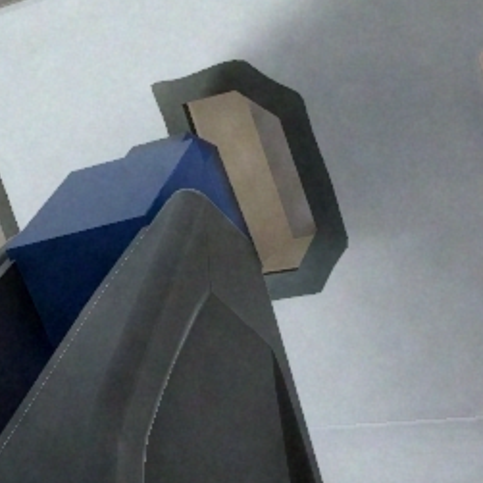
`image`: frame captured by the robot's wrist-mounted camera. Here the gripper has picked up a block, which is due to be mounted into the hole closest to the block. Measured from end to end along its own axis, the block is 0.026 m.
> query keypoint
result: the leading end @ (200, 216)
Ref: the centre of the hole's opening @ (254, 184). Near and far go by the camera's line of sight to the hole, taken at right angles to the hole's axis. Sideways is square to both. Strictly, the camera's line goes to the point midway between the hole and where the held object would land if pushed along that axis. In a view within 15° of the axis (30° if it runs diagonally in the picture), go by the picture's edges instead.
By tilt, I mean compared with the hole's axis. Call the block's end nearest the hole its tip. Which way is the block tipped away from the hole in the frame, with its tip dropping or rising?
rising
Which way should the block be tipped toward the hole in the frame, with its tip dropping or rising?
dropping
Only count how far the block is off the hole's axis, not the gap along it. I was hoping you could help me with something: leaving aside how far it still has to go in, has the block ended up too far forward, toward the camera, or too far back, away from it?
back
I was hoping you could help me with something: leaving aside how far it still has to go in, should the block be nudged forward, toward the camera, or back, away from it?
forward
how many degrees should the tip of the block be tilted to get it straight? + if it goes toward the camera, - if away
+11°
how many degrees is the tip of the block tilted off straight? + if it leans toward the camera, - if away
-11°
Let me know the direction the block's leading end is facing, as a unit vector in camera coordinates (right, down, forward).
[0.33, -0.31, 0.89]
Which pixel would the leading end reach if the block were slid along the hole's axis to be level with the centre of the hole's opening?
(237, 191)
